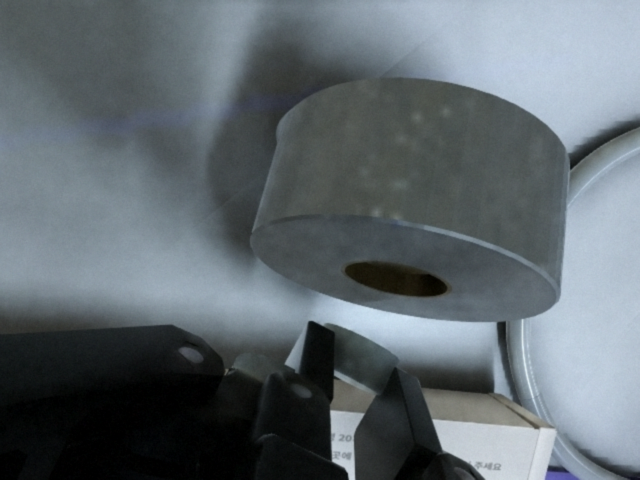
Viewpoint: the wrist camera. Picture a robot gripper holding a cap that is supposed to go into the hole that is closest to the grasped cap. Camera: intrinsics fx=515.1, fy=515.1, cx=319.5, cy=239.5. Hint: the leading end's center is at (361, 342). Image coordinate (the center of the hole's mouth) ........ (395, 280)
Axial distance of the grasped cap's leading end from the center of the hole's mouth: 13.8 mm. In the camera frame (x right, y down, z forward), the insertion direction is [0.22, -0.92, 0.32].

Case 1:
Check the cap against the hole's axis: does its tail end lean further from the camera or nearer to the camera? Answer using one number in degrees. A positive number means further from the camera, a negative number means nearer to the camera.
0

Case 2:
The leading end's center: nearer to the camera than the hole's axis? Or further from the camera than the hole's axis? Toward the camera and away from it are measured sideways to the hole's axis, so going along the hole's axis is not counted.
Further

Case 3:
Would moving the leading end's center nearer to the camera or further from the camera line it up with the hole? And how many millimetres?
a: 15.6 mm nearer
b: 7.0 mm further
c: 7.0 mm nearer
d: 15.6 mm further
a

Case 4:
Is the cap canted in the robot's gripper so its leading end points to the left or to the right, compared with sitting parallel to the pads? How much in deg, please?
1 deg right

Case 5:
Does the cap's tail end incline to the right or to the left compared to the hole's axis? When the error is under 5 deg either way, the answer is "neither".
Left

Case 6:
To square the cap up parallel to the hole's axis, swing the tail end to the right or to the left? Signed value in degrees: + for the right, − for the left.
14
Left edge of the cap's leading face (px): (324, 324)
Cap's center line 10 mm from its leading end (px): (344, 378)
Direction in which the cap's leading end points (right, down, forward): [0.45, -0.85, 0.28]
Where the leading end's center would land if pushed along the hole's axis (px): (371, 292)
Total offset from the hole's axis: 16.4 mm
